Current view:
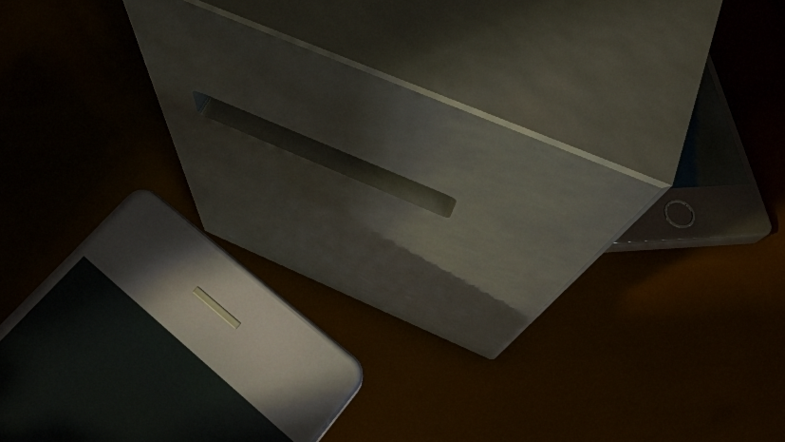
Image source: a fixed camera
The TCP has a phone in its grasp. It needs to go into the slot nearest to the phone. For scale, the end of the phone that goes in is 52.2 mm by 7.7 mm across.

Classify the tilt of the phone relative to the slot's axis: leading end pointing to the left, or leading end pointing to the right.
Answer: right
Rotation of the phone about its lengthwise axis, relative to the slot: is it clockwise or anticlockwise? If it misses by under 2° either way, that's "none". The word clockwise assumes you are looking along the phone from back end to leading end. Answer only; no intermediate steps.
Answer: none
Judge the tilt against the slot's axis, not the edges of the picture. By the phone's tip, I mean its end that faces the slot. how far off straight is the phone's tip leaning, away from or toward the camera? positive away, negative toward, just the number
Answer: -8.5°
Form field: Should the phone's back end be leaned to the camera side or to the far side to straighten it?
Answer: The back end should be leaned 8.5° to the camera side.
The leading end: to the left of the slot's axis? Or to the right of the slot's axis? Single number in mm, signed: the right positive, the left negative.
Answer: -0.1
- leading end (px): (254, 275)
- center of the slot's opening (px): (319, 153)
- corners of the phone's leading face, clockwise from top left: (147, 181), (368, 367), (367, 373), (157, 196)
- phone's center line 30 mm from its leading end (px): (130, 415)
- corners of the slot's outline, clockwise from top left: (191, 88), (457, 199), (449, 219), (198, 113)
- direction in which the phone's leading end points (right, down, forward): [0.64, -0.72, 0.28]
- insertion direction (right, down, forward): [0.42, -0.81, 0.42]
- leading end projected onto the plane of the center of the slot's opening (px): (319, 153)
